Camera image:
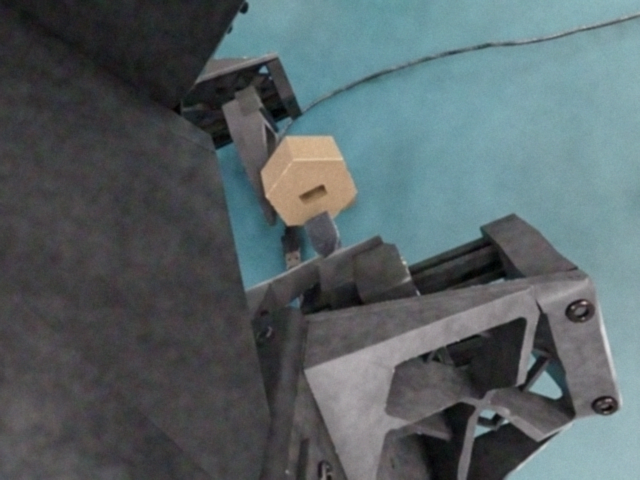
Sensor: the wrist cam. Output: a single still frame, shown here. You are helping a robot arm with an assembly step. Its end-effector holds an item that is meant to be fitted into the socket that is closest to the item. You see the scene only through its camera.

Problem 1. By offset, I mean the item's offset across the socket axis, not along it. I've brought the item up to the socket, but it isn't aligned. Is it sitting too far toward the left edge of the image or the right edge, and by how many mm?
The left edge, 3 mm
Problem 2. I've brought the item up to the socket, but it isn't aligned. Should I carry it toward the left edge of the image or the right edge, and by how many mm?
The right edge, 3 mm
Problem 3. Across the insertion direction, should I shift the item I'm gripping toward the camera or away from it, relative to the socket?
I should shift it toward the camera.
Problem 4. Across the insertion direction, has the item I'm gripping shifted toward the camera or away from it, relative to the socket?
It has shifted away from the camera.
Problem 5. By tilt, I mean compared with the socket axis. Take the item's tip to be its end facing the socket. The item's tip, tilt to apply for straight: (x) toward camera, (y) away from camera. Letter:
y
